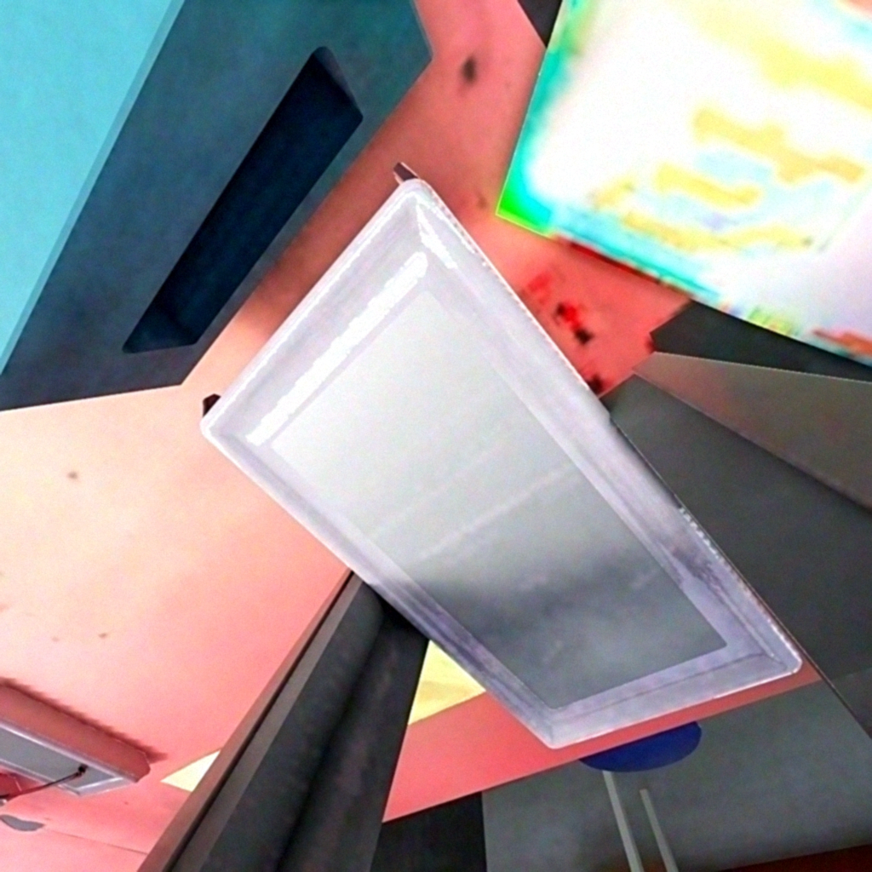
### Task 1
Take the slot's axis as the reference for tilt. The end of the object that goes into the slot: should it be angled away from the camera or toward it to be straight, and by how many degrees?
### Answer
Away from the camera, 9°
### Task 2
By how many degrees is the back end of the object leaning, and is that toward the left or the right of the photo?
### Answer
4°, toward the right.
